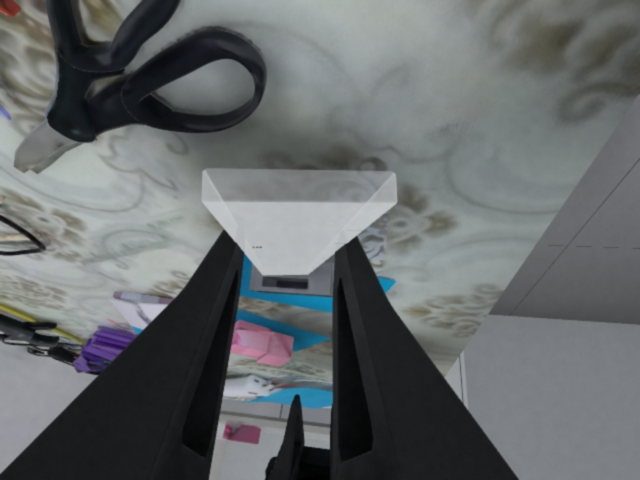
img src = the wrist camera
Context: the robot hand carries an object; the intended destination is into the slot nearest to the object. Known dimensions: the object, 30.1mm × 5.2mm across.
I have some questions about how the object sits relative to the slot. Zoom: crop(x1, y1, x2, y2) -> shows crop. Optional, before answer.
crop(150, 170, 350, 370)
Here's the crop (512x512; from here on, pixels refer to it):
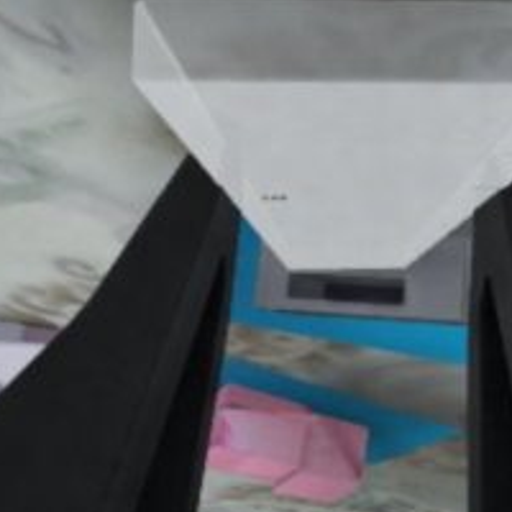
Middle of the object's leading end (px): [346, 259]
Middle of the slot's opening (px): [345, 288]
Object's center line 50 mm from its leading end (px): [350, 242]
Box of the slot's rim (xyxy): [286, 272, 405, 305]
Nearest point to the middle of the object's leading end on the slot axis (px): [340, 287]
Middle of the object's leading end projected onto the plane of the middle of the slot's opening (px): [352, 261]

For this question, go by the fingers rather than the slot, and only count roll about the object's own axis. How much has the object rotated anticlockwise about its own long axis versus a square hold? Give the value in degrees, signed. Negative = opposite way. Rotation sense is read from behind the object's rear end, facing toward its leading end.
5

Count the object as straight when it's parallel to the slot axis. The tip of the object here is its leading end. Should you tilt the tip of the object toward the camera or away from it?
toward

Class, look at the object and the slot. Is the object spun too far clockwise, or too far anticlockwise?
anticlockwise
